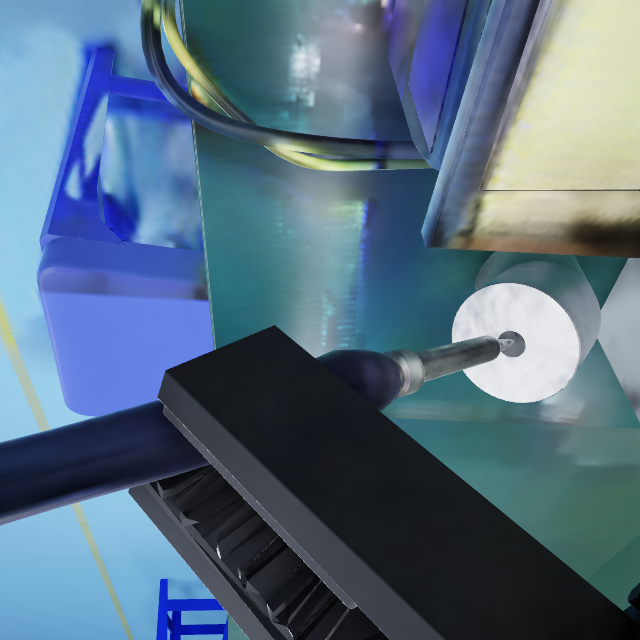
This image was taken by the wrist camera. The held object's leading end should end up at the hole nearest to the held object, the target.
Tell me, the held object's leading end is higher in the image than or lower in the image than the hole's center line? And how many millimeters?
4.4 mm higher

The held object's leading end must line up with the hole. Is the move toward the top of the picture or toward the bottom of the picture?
down

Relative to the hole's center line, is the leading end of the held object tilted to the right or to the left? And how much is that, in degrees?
12.0° right

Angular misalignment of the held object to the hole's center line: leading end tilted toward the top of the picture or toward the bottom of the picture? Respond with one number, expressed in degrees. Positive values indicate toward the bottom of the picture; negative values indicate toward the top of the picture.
+7.3

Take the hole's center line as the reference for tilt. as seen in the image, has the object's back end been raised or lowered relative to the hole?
it's been raised.
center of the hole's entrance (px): (511, 344)
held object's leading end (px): (513, 341)
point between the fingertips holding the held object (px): (205, 410)
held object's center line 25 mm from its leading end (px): (474, 352)
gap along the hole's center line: 7.6 mm
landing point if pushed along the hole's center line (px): (520, 334)
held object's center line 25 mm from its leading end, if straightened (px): (488, 366)
